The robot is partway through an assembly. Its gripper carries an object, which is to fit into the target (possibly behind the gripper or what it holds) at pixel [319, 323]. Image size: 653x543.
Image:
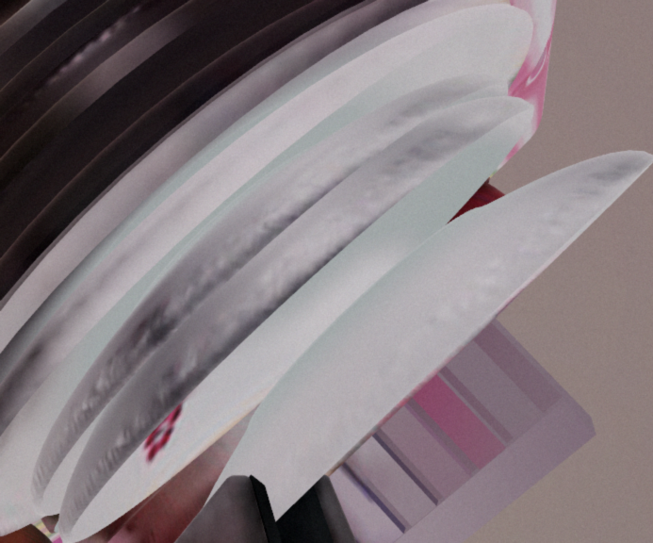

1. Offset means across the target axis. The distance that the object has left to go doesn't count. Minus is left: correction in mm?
-10 mm
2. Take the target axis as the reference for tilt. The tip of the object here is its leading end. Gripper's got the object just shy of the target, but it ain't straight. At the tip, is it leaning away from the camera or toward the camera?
Away
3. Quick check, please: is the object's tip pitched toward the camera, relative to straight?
No
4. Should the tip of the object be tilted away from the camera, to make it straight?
No
